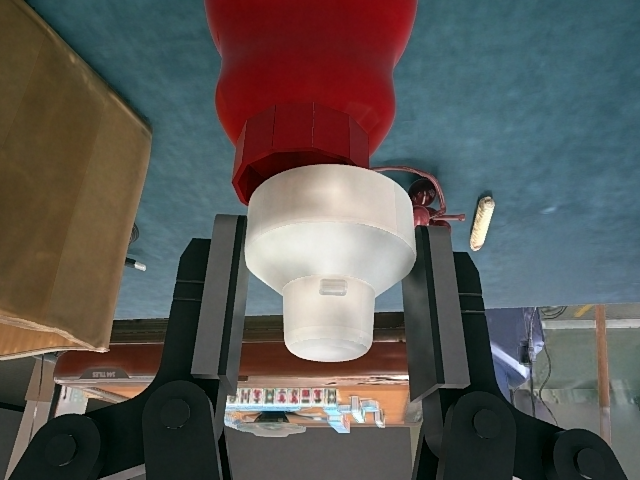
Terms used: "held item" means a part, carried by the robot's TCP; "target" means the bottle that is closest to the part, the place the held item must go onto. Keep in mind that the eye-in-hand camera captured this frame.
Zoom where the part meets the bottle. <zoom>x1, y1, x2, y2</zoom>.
<zoom>100, 110, 470, 480</zoom>
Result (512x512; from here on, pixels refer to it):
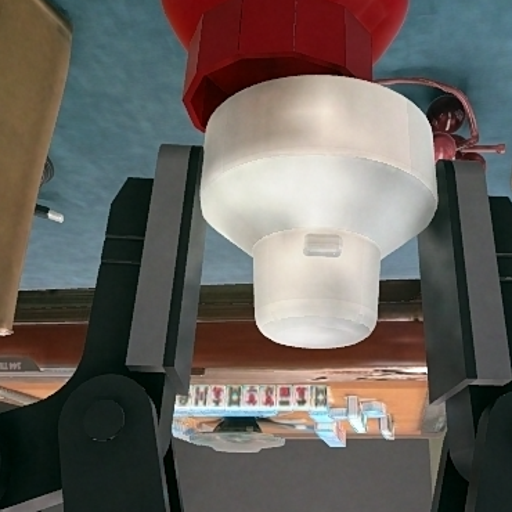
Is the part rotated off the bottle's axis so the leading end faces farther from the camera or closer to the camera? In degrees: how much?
1 degree farther
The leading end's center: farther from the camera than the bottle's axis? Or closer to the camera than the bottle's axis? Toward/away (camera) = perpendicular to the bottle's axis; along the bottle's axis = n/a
farther
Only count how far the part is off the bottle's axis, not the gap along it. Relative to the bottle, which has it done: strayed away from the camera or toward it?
away
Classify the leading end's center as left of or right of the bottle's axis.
right
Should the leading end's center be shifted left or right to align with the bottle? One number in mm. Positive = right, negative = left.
-7.5
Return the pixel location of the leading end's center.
x=318, y=142
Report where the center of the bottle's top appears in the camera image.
x=279, y=111
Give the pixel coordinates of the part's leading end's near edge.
x=324, y=72
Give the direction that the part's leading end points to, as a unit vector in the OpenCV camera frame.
[0.02, -0.88, 0.47]
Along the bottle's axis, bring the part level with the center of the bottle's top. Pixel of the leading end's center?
x=318, y=118
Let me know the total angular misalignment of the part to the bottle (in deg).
1
